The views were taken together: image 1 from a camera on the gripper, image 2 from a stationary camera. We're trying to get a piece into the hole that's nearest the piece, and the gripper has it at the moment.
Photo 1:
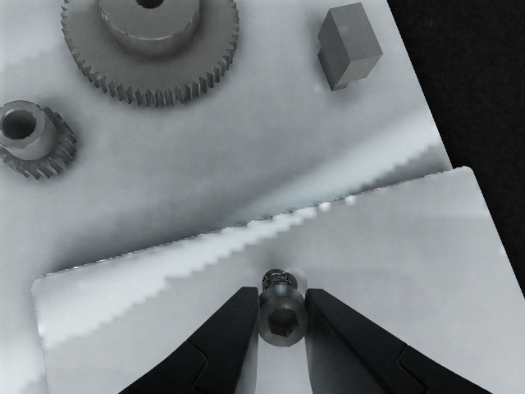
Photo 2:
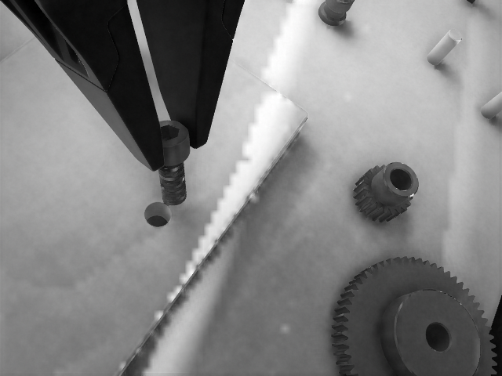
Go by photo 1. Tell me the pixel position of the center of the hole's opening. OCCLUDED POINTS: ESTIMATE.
(293, 282)
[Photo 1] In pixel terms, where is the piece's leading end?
(275, 281)
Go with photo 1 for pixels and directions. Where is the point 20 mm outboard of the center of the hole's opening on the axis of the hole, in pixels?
(308, 278)
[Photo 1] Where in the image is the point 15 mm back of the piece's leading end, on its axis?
(279, 300)
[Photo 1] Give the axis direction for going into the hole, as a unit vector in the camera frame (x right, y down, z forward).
[-0.14, 0.25, 0.96]
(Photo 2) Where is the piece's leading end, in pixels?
(174, 197)
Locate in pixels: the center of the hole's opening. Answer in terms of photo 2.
(158, 214)
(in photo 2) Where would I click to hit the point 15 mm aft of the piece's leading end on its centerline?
(170, 165)
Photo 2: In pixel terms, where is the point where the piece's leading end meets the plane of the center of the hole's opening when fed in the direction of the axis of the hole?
(173, 204)
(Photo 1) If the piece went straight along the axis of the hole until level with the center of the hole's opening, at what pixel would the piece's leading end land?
(272, 282)
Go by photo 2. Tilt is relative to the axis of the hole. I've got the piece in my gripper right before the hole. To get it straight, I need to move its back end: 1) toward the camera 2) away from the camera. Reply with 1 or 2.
1
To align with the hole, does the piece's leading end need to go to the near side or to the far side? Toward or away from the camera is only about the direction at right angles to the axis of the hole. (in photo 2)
near side
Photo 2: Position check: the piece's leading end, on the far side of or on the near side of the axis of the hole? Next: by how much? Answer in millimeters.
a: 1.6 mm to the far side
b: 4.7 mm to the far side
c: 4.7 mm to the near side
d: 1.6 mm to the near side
b
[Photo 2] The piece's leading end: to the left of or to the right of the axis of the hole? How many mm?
right, 4.7 mm
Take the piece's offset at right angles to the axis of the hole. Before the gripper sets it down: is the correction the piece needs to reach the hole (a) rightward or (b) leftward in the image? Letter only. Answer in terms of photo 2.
b
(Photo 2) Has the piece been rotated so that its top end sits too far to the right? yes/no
no
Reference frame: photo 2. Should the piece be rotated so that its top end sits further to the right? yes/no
yes
